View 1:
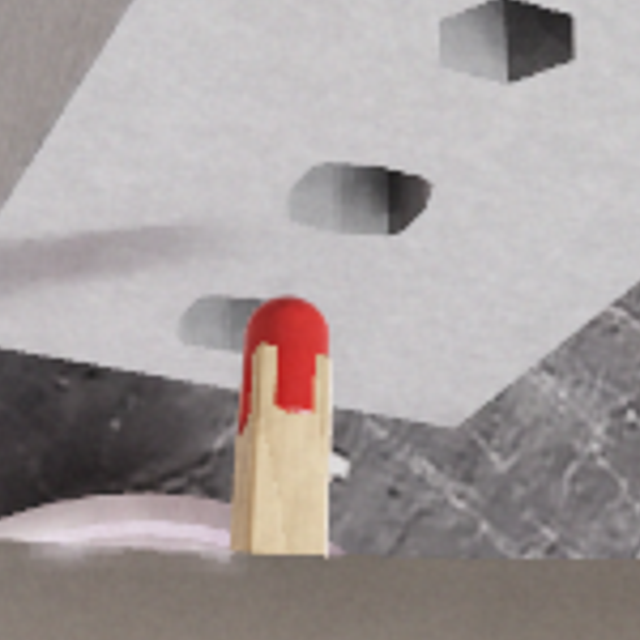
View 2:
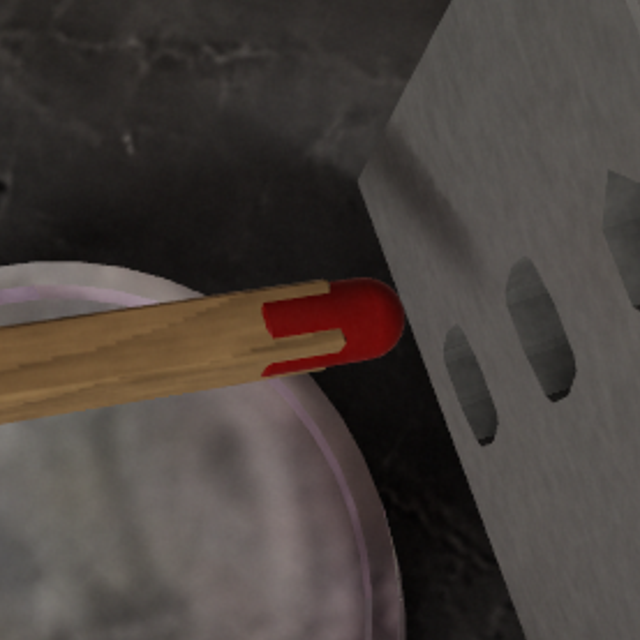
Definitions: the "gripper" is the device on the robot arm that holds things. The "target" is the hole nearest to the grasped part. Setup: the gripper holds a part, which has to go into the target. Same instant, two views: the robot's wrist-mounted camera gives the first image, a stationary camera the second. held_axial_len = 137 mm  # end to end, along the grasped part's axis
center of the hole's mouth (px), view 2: [539, 330]
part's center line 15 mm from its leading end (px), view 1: [282, 447]
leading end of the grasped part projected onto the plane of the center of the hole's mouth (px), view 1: [291, 197]
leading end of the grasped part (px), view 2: [400, 312]
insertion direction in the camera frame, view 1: [-0.03, -0.86, 0.51]

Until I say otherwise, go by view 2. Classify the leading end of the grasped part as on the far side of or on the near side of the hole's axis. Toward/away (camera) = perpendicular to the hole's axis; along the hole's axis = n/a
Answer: far side

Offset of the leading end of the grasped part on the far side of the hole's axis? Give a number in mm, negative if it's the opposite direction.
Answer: 2.7
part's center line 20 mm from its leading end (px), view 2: [185, 346]
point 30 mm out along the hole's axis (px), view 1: [357, 522]
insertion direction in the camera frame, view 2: [0.94, -0.29, 0.19]
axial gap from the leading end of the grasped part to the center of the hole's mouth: 10.6 mm
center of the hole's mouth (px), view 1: [357, 200]

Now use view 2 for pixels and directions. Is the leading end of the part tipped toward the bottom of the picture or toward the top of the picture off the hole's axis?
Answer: down

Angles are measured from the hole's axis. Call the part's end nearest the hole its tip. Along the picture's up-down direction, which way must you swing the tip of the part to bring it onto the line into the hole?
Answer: Upward
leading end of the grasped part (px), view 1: [288, 305]

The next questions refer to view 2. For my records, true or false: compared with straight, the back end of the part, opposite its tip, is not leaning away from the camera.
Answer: True

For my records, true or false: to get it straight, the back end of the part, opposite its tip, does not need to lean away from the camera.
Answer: False
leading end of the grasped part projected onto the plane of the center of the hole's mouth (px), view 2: [510, 277]
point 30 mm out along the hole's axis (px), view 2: [213, 438]
